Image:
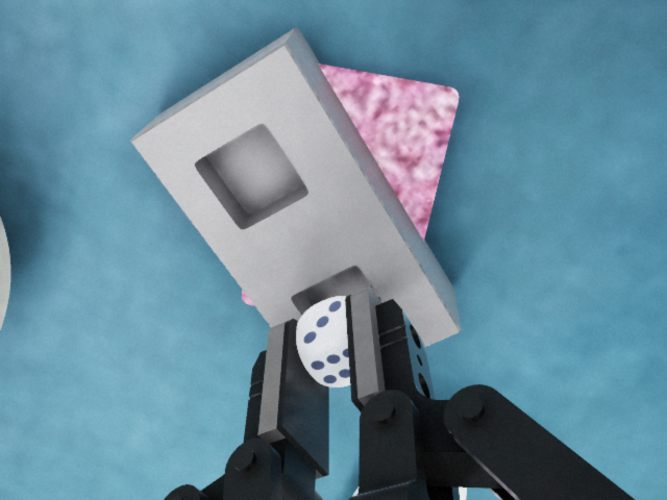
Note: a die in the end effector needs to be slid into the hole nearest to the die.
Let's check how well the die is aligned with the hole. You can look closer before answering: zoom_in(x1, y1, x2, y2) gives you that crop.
zoom_in(230, 210, 450, 430)
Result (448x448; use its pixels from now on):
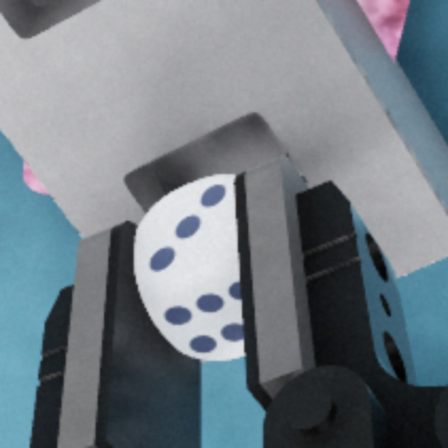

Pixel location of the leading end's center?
(217, 220)

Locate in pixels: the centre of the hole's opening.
(229, 203)

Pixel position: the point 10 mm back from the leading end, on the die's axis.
(221, 272)

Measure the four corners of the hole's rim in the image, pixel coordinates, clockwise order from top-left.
(118, 177), (258, 107), (338, 230), (202, 292)

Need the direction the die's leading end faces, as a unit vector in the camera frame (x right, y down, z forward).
[-0.04, -0.62, 0.79]

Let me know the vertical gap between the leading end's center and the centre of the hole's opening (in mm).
8.7

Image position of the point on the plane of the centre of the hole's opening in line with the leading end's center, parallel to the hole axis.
(221, 187)

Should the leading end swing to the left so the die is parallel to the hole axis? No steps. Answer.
No

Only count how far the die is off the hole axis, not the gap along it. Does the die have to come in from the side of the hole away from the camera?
No

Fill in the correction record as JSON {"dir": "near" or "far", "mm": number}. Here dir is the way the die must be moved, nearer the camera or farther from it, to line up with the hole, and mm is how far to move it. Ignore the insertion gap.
{"dir": "far", "mm": 2.7}

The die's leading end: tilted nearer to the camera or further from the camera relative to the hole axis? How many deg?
10° nearer

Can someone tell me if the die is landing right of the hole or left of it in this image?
It's landing left of it.

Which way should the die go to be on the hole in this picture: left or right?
right

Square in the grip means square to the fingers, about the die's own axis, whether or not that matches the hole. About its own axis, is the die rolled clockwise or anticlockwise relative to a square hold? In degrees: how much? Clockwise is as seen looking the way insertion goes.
1° anticlockwise

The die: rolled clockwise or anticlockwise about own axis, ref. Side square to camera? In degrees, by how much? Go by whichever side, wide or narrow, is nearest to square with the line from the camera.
26° anticlockwise

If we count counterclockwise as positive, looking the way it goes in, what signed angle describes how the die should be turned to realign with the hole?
2°

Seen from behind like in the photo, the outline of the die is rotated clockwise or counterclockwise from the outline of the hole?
clockwise
